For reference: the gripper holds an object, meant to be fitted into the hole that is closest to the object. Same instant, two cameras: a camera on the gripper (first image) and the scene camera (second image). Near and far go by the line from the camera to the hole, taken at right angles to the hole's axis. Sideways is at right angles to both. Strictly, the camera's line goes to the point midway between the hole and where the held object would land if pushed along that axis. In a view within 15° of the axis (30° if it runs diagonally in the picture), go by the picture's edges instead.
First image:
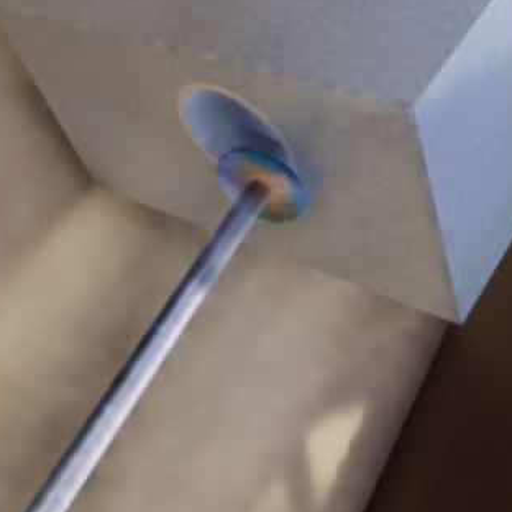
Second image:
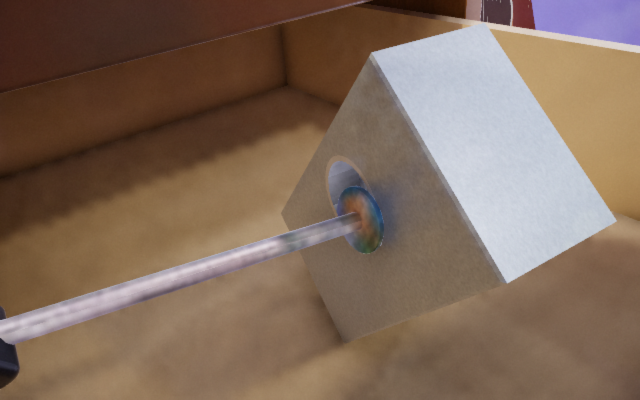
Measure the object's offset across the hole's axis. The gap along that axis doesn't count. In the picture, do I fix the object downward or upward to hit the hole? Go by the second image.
Fix it upward in the picture.
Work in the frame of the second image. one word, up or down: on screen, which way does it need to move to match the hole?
up
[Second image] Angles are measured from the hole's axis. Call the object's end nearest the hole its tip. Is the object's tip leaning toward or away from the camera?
It's leaning away from the camera.
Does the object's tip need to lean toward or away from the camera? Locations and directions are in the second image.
It needs to lean toward the camera.
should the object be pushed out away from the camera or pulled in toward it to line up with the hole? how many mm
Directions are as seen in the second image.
pushed out away from the camera, 7.2 mm
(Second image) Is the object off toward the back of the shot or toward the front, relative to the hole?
Toward the front
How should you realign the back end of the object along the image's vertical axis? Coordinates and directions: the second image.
Tilt it down
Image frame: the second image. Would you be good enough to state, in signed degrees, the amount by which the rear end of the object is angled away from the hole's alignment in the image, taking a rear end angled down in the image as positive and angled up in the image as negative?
-4°
